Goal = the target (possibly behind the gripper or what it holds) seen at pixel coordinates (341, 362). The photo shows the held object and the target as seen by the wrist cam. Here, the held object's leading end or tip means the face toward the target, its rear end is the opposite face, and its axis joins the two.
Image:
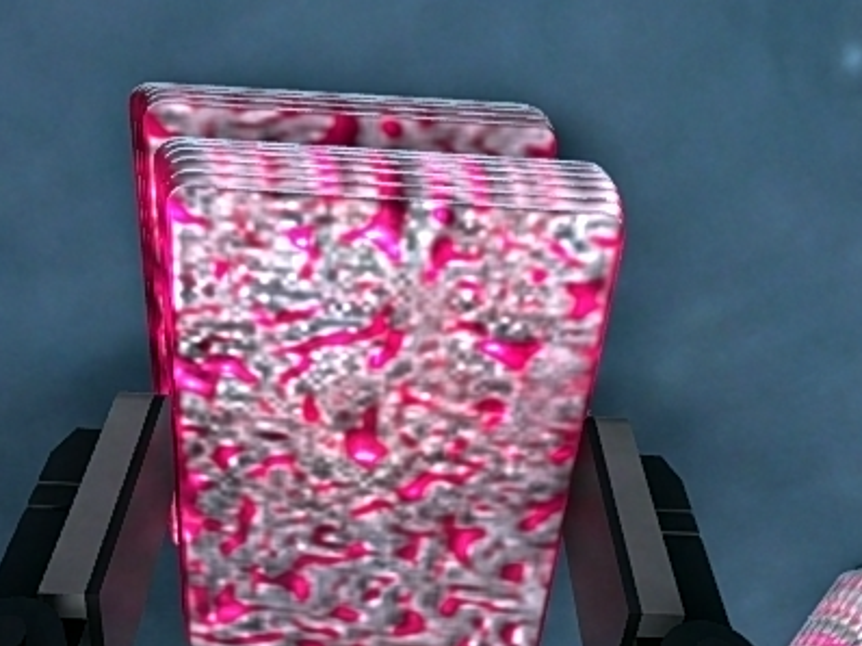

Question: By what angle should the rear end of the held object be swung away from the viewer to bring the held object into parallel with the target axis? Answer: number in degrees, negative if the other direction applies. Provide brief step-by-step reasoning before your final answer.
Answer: Leading end at (372, 417)
10 mm back along its center line: (370, 464)
If it were straight, that would be at (370, 464)
The difference has a component of 0.3 px toward the viewer
At about 5.37 px/mm, that's 0.3 / 5.37 = 0.1 mm
Its rear end leans asin(0.1 / 10) = 1° that way, so its leading end points away from the viewer
Final answer: 1

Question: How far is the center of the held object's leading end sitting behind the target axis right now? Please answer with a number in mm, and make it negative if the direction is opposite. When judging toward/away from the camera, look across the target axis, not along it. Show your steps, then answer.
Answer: Leading end at (372, 417), target at (341, 362)
Gap along the axis ≈ 14.4 mm
Pushed straight on, it lands at (375, 358)
Its miss has a component of 6.0 px toward the viewer
Scale that way ≈ 4.97 px/mm
Offset = 6.0 / 4.97 = 1.2 mm
Final answer: -1.2
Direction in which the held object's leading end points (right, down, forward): [-0.04, -0.48, 0.87]
